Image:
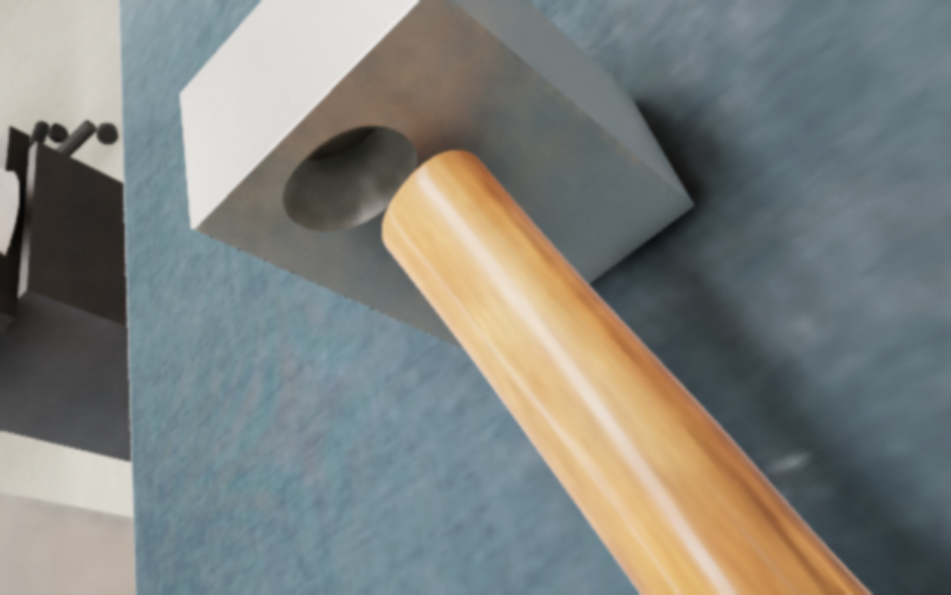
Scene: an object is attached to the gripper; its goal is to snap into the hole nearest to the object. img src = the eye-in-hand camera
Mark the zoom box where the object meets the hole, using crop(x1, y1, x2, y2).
crop(160, 0, 740, 580)
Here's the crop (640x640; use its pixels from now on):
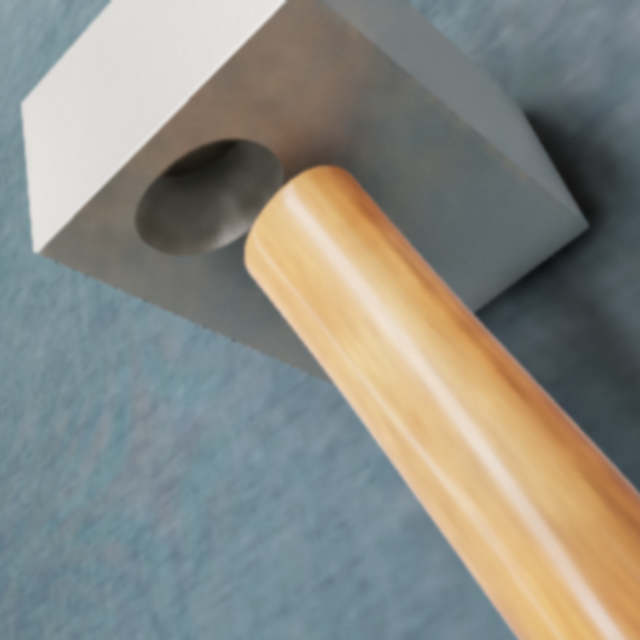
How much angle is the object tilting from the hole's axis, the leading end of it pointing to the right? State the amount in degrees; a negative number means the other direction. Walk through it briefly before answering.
Leading end at [297, 221]
50 mm back along its center line: [429, 376]
If it were straight, that would be at [362, 423]
The difference has a component of 75.1 px to the right
At about 5.88 px/mm, that's 75.1 / 5.88 = 12.8 mm
Its rear end leans asin(12.8 / 50) = 15° that way, so its leading end points to the left
Final answer: -15
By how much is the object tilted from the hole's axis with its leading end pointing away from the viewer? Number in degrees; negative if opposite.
6
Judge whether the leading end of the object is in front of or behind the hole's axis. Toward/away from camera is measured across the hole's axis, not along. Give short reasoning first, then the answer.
Leading end at [297, 221], hole at [209, 200]
Gap along the axis ≈ 10.0 mm
Pushed straight in, it lands at [286, 188]
Its miss has a component of 8.5 px away from the viewer
Scale that way ≈ 3.55 px/mm
Offset = 8.5 / 3.55 = 2.4 mm
Final answer: behind
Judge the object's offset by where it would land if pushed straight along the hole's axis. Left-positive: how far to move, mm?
16.0 mm
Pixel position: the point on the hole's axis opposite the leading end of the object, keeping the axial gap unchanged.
[218, 234]
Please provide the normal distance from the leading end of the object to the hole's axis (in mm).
16.1 mm
